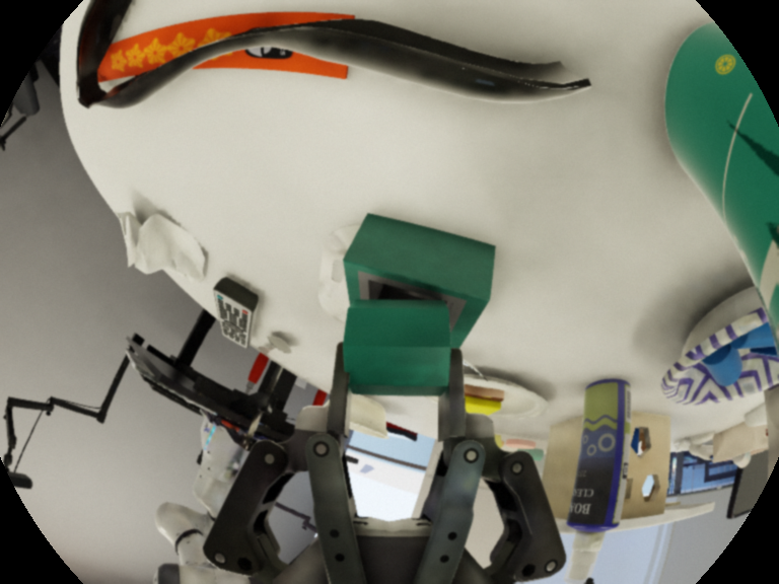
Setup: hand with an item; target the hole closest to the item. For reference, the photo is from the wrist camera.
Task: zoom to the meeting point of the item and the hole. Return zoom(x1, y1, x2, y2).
zoom(290, 220, 510, 440)
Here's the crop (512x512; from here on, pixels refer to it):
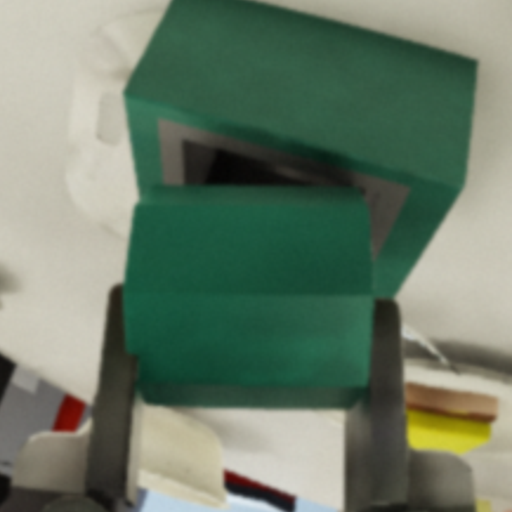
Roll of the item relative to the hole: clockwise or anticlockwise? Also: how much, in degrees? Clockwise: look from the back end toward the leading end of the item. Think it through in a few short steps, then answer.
Across its leading end, its midline runs from [156, 206] to [354, 208]
Matched to the hole, that would run from [156, 201] to [353, 212]
So it's rolled about 5° anticlockwise
Answer: 5° anticlockwise
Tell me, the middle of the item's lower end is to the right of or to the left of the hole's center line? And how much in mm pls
3.8 mm left
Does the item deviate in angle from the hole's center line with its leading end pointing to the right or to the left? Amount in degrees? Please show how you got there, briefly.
Leading end at [255, 207]
30 mm back along its center line: [250, 349]
If it were straight, that would be at [209, 343]
The difference has a component of 41.1 px to the right
At about 5.53 px/mm, that's 41.1 / 5.53 = 7.4 mm
Its back end leans asin(7.4 / 30) = 14° that way, so its leading end points to the left
Answer: 14° left
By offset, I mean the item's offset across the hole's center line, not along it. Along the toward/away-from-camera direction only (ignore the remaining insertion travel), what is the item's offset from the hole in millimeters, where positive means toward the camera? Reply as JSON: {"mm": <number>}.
{"mm": 11.3}
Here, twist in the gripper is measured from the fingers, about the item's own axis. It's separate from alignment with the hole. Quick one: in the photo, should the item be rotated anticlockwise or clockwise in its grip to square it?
It should be rotated clockwise in its grip.
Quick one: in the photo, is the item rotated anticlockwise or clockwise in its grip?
It's rotated anticlockwise in its grip.
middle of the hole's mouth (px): [271, 215]
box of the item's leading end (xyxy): [149, 180, 359, 231]
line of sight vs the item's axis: 59°
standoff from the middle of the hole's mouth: 5.8 mm
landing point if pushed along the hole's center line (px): [263, 183]
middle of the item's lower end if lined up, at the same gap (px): [264, 237]
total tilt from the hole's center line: 15°
